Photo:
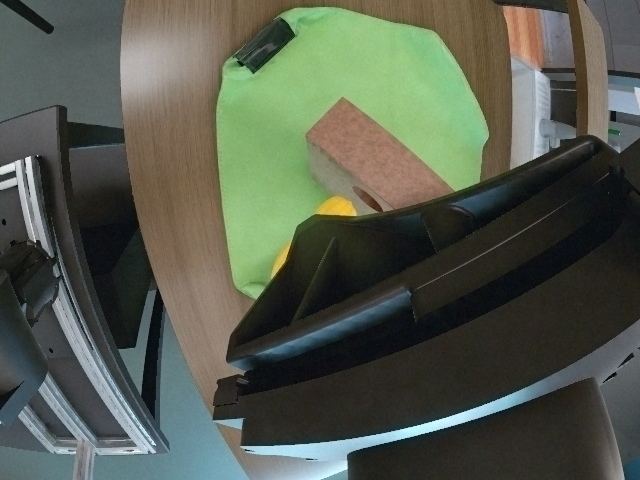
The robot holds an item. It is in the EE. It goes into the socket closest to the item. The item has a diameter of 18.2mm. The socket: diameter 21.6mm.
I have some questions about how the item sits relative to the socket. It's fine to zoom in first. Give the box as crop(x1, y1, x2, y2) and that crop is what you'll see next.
crop(320, 120, 420, 220)
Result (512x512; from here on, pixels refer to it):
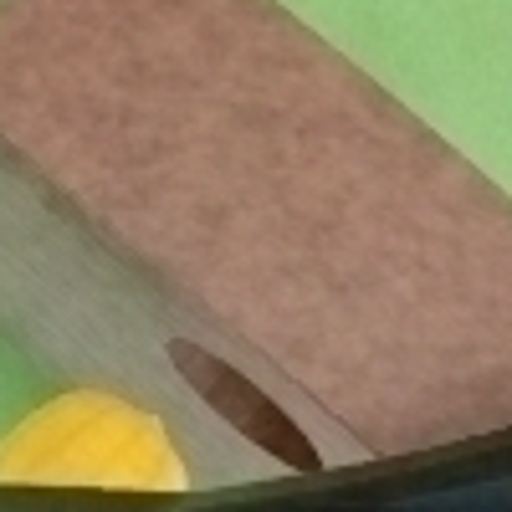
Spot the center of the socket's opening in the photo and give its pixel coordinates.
[243, 407]
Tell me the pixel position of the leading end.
[156, 415]
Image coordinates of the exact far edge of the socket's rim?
[227, 422]
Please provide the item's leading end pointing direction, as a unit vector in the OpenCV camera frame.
[0.69, -0.72, -0.06]
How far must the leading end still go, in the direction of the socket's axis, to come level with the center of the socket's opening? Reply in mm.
9.0 mm
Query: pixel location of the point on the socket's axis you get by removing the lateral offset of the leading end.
[188, 470]
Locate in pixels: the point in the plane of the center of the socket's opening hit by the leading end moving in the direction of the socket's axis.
[216, 346]
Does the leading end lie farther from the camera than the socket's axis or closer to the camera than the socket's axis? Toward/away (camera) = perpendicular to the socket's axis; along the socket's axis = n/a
Closer
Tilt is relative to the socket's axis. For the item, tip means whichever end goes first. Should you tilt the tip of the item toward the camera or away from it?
away
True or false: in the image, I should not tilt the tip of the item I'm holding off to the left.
False
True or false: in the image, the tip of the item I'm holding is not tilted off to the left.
True
